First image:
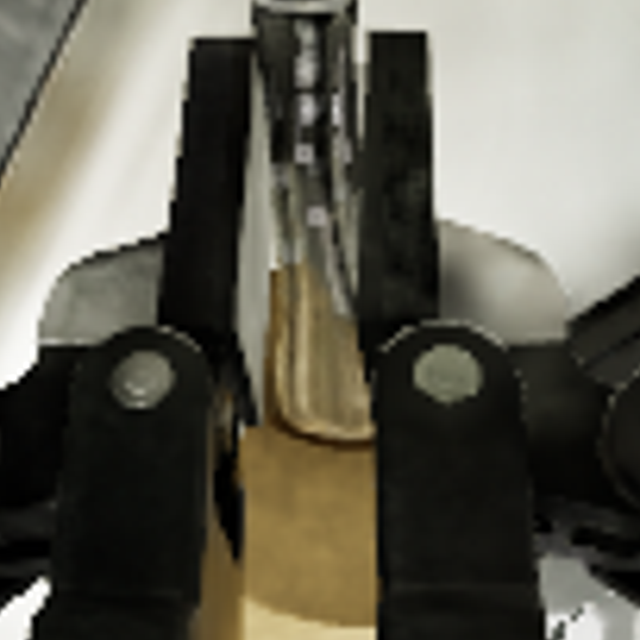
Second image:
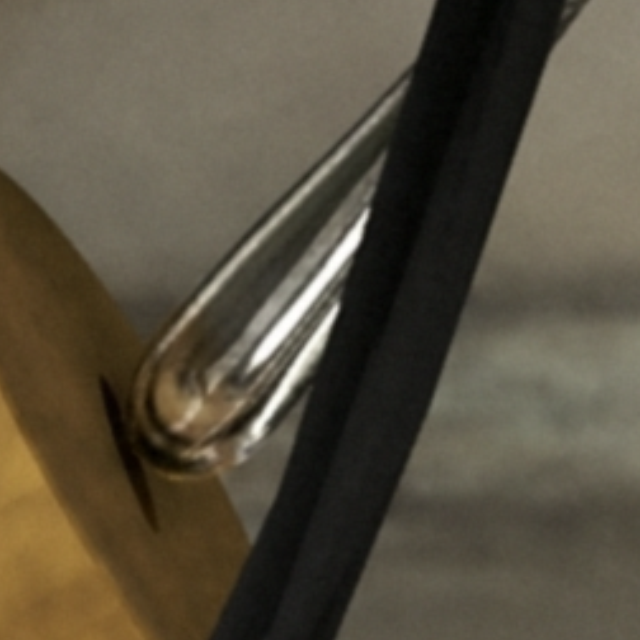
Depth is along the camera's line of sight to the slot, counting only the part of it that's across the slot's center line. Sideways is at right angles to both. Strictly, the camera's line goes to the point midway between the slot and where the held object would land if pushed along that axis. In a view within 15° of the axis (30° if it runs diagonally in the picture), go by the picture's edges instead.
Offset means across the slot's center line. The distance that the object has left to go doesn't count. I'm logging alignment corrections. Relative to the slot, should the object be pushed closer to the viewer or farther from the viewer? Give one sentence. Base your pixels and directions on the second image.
It should be pushed farther from the viewer.
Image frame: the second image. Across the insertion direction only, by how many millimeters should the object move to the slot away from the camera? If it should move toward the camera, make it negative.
+3.1 mm
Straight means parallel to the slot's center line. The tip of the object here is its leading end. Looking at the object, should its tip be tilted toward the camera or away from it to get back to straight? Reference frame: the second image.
away
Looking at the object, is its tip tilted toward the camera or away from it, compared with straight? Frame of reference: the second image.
toward
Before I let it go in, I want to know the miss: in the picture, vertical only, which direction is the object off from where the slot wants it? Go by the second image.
Down
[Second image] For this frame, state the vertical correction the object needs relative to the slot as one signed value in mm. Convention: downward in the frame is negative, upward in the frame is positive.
+1.4 mm
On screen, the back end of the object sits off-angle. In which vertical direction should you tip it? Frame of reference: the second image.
Down
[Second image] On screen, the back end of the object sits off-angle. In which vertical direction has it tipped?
Up
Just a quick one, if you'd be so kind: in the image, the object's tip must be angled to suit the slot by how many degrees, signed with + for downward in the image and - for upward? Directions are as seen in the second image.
-20°
